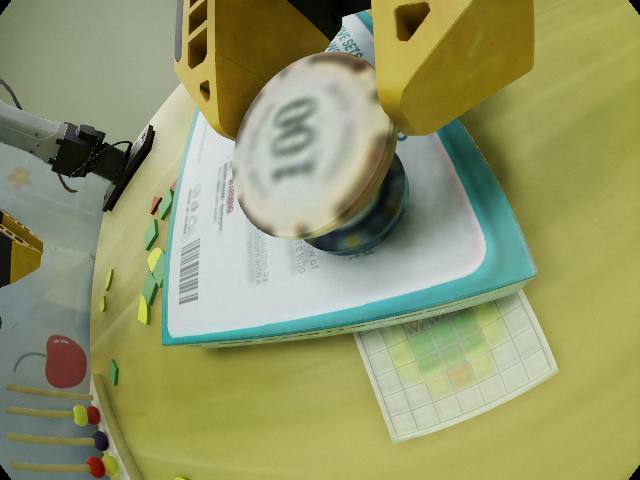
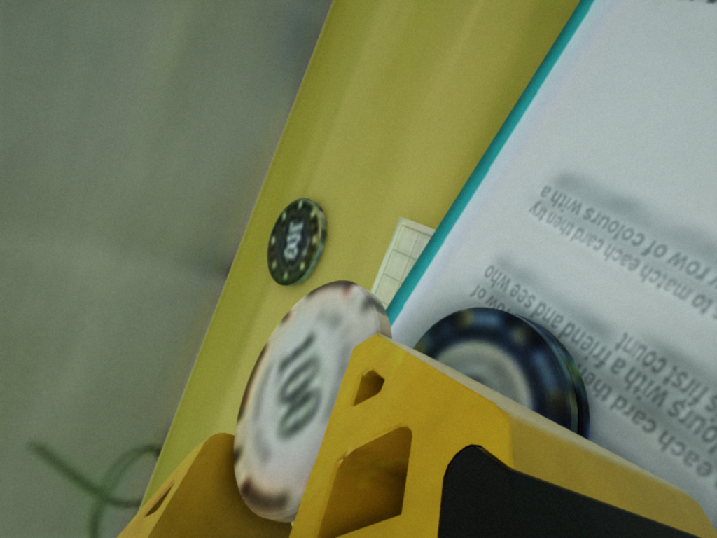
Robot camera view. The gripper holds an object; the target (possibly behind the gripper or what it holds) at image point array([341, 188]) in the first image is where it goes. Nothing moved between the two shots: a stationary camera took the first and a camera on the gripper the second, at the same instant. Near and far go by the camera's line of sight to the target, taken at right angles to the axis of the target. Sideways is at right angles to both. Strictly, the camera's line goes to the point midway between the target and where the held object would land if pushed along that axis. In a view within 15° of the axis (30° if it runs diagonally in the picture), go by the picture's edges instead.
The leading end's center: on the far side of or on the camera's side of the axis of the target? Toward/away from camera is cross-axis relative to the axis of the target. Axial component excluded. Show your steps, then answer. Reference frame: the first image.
The first image: leading end at (304,140), target at (341,188)
The second image: leading end at (313,394), target at (469,409)
Let g be the gap along the axis, d the offset away from the first image's camera, and s the offset to the right in the first image
s ≈ 2.0 mm
In the first image it looks 12.2 mm out along the axis: 0.64 g + 0.77 d - 0.01 s = 12.2
In the second image it looks 25.9 mm out along the axis: 0.59 g - 0.79 d + 0.14 s = 25.9
Solving: g = 30.6 mm, d = -9.6 mm
=> camera's side

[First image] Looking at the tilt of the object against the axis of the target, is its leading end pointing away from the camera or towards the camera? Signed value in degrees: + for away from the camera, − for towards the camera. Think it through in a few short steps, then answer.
Leading end at (304,140)
10 mm back along its center line: (268,122)
If it were straight, that would be at (272,111)
The difference has a component of 3.7 px towards the camera
At about 2.66 px/mm, that's 3.7 / 2.66 = 1.4 mm
Its back end leans asin(1.4 / 10) = 8° that way, so its leading end points away from the camera
=> 8

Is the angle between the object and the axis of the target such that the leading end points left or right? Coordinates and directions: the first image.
right

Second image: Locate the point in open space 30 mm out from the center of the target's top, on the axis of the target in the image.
(354,397)

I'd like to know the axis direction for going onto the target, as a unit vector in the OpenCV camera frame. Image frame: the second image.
[0.73, 0.23, 0.64]

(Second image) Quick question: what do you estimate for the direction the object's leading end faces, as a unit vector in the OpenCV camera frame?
[0.76, 0.43, 0.49]

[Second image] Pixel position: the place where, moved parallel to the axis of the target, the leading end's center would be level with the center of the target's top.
(430,406)

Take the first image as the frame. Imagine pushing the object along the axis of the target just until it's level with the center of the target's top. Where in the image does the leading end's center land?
(364,201)

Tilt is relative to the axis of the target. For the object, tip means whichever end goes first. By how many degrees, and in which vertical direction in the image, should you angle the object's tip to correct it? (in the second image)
13° up

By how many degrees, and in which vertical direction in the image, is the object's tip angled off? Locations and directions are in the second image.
13° down
